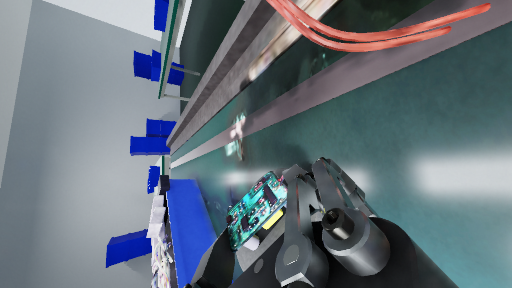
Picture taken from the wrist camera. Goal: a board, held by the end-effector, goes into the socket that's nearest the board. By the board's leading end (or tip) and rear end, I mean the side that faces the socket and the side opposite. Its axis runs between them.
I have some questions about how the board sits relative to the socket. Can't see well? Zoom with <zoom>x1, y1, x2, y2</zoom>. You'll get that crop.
<zoom>220, 138, 370, 288</zoom>
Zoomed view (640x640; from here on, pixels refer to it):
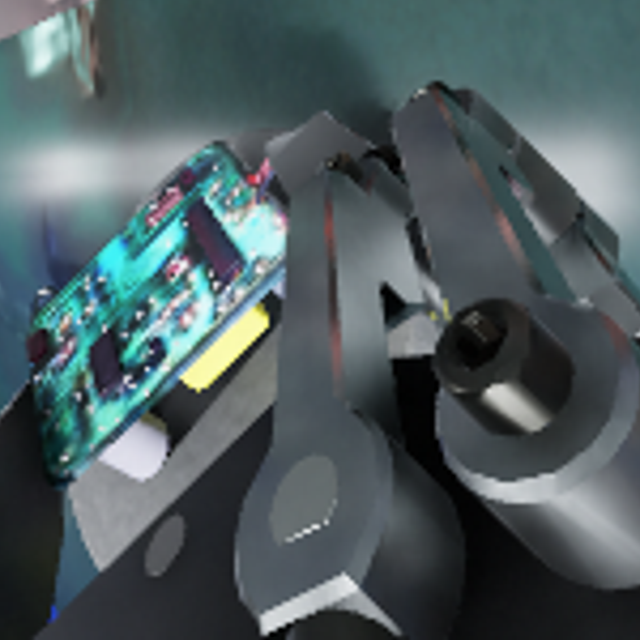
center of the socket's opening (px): (205, 328)
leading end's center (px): (213, 339)
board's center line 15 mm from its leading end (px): (167, 305)
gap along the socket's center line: 7 mm
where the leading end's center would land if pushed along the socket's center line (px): (236, 350)
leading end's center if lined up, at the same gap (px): (183, 318)
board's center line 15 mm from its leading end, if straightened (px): (162, 315)
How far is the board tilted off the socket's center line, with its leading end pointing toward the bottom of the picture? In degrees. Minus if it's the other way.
8
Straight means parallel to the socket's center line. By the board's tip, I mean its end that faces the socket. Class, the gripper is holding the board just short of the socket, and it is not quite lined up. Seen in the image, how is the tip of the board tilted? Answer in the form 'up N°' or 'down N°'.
down 8°
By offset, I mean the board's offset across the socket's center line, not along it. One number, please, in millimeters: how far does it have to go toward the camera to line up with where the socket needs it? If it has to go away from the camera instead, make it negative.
-11 mm
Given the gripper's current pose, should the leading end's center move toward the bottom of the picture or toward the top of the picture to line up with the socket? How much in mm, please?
1 mm up
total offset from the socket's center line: 11 mm
